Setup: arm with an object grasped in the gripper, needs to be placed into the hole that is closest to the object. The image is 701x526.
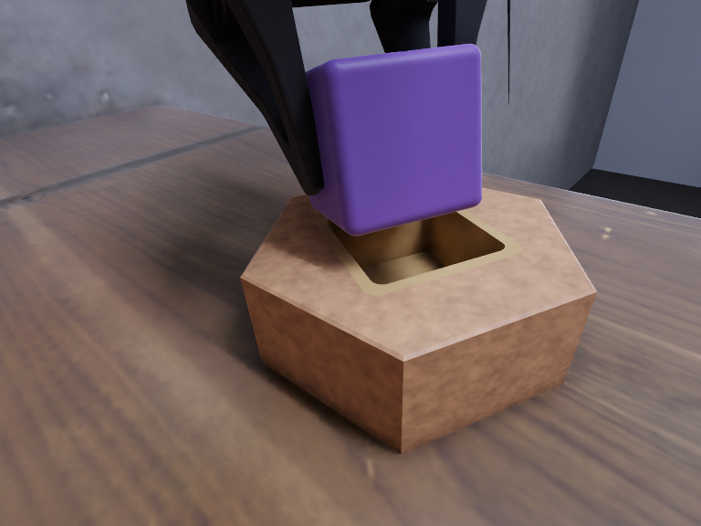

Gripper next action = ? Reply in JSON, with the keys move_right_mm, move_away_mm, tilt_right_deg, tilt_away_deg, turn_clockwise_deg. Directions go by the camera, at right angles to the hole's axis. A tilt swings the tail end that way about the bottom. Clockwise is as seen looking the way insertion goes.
{"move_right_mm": 6.3, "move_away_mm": -1.0, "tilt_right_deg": 6, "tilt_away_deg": -10, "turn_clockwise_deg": -1}

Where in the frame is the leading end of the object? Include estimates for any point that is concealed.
(389, 208)

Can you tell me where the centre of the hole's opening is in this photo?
(408, 232)

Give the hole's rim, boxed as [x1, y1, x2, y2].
[323, 194, 510, 287]

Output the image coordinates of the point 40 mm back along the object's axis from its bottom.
(375, 68)

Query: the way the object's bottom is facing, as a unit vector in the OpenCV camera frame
[0.13, 0.92, 0.38]

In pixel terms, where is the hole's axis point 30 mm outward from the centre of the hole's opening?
(411, 138)

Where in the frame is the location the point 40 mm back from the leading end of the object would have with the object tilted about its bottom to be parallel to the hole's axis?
(389, 68)

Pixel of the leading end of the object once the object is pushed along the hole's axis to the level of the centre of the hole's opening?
(389, 230)
